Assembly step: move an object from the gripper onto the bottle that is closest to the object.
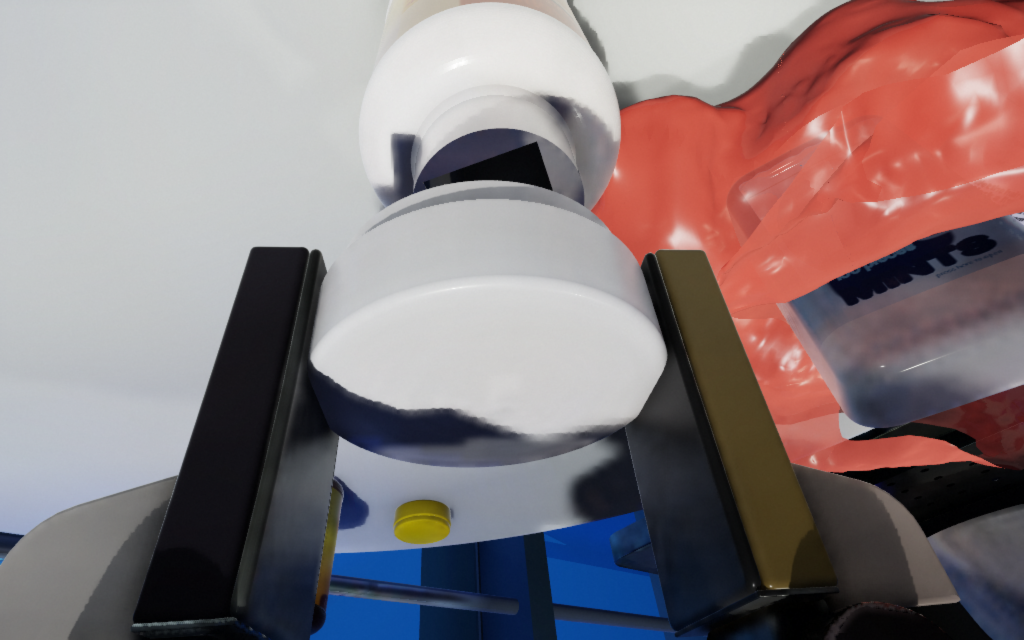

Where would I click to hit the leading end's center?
(483, 294)

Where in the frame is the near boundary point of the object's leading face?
(469, 181)

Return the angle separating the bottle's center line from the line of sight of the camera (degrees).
34

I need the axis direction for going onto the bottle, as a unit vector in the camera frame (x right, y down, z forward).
[-0.08, -0.71, 0.70]

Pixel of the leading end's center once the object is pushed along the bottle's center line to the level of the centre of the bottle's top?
(475, 166)

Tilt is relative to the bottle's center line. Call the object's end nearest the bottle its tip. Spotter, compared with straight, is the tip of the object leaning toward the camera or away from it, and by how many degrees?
Toward the camera, 7°

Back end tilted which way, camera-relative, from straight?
Away from the camera.

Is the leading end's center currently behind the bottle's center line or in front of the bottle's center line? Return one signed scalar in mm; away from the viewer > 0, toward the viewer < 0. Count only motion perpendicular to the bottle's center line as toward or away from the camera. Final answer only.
-9.3

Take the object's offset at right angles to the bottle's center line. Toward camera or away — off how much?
9.3 mm toward the camera.

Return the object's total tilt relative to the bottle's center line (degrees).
7
